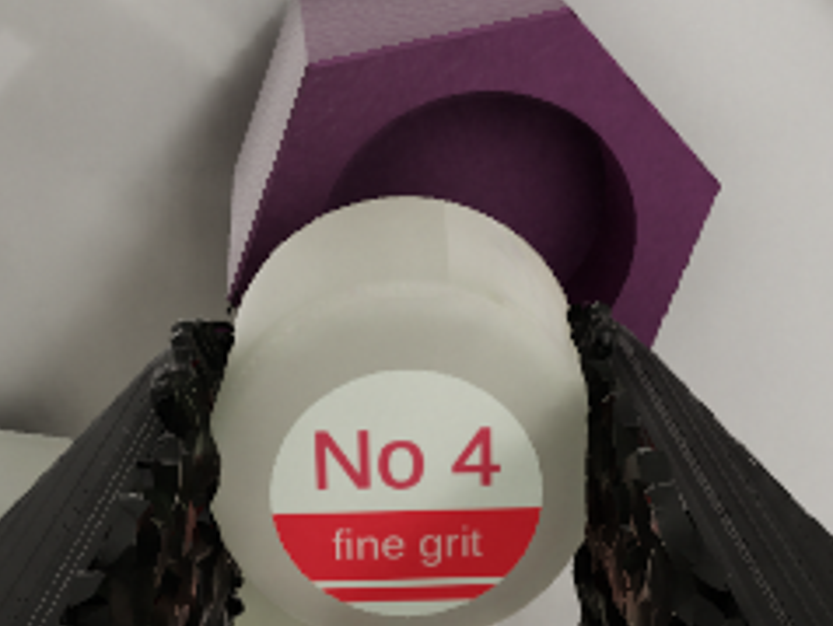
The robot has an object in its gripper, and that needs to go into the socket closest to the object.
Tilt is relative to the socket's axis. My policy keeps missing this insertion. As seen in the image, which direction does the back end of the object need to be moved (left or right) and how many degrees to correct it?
Right, 6 degrees

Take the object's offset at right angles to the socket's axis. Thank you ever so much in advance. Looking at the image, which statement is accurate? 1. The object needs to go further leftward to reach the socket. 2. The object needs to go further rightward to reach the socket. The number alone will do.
2

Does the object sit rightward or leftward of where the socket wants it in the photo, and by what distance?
Leftward, 9.9 mm

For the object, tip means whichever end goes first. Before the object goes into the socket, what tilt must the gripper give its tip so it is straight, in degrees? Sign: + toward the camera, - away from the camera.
+6°

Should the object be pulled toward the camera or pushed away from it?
pulled

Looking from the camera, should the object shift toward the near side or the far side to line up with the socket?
Near side
